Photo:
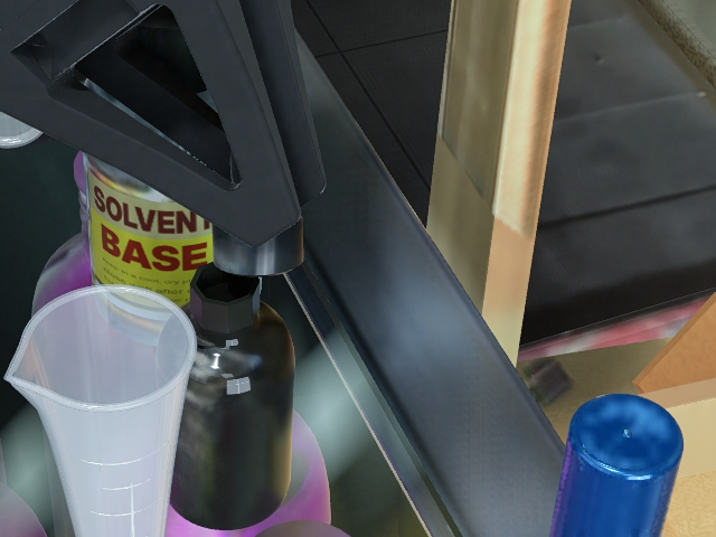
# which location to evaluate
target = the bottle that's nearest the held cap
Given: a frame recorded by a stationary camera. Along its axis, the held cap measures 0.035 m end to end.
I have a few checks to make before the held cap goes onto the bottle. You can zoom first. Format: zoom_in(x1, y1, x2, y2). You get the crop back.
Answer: zoom_in(110, 140, 350, 380)
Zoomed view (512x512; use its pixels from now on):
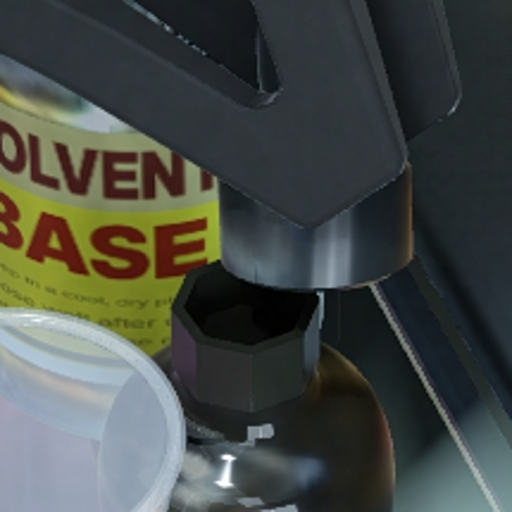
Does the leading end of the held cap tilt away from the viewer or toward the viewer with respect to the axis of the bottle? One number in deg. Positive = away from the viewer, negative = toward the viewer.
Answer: -23
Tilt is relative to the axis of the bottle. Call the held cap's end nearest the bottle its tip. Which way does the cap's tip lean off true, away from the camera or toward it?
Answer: Toward
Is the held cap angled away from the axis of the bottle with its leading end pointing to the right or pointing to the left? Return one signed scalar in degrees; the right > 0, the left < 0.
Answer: 2
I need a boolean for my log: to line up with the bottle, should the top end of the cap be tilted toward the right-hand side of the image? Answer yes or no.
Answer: yes
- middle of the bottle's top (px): (245, 302)
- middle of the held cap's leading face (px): (317, 263)
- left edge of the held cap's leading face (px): (220, 266)
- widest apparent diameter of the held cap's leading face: 192 px
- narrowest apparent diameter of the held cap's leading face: 64 px
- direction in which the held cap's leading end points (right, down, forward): [0.01, 0.94, 0.34]
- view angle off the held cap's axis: 70 degrees
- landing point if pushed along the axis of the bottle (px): (316, 301)
